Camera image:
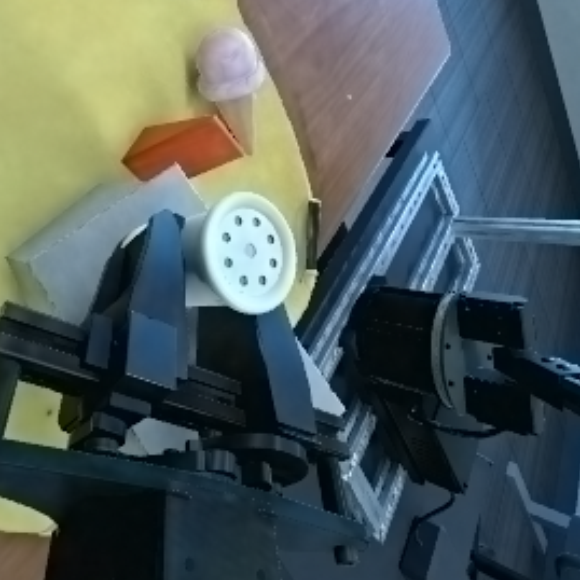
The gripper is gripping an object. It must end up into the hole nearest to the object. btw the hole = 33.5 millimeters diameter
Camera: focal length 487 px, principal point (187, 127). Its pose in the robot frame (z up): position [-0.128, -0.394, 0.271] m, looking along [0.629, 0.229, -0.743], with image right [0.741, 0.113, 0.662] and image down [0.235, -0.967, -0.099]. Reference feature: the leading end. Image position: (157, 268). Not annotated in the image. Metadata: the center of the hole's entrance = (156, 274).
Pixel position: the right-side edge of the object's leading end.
(195, 270)
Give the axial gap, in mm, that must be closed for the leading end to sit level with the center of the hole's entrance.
Can't tell exactly from nearly end-on: about 0 to 13 mm. A look from the side would help.
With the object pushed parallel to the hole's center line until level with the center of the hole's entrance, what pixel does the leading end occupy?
(153, 268)
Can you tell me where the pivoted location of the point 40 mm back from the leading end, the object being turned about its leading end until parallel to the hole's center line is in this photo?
(183, 266)
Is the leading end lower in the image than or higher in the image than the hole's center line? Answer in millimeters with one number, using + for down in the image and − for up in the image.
-1.9
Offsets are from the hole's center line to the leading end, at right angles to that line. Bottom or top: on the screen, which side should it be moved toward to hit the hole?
bottom
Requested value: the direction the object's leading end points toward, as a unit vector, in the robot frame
[0.17, -0.19, -0.97]
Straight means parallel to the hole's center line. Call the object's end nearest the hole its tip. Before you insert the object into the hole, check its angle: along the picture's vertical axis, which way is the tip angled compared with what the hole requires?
Down
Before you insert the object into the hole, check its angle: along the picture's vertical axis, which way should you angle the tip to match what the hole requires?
Up
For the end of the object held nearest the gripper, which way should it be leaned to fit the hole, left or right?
left
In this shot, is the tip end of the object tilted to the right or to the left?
It's tilted to the left.
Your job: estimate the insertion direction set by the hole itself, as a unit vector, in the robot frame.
[0.49, -0.08, -0.87]
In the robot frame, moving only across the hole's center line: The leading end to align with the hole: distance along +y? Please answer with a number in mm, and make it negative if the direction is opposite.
-1.8
